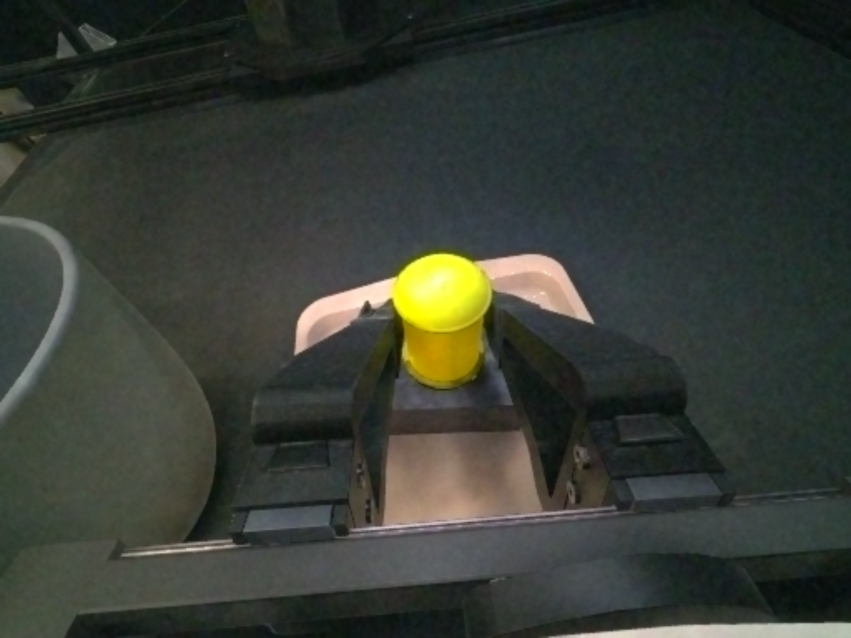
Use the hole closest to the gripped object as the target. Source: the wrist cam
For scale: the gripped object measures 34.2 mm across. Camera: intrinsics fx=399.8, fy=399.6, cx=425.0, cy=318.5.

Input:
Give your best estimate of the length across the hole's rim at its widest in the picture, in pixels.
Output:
81 px
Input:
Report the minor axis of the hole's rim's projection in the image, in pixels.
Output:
70 px
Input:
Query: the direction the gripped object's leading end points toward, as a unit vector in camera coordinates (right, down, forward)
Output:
[0.05, 0.57, 0.82]
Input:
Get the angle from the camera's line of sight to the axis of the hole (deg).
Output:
31.2 degrees
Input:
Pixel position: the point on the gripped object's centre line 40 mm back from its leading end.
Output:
(442, 292)
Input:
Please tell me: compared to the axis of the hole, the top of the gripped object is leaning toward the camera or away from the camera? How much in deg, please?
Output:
toward, 1.9 degrees
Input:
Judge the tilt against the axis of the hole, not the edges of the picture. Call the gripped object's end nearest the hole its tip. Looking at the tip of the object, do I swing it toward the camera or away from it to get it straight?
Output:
Toward
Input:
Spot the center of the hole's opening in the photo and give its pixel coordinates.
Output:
(444, 353)
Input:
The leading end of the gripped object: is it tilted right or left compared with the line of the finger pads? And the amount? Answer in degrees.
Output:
right, 1.2 degrees
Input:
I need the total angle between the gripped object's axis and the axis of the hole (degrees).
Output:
4.7 degrees
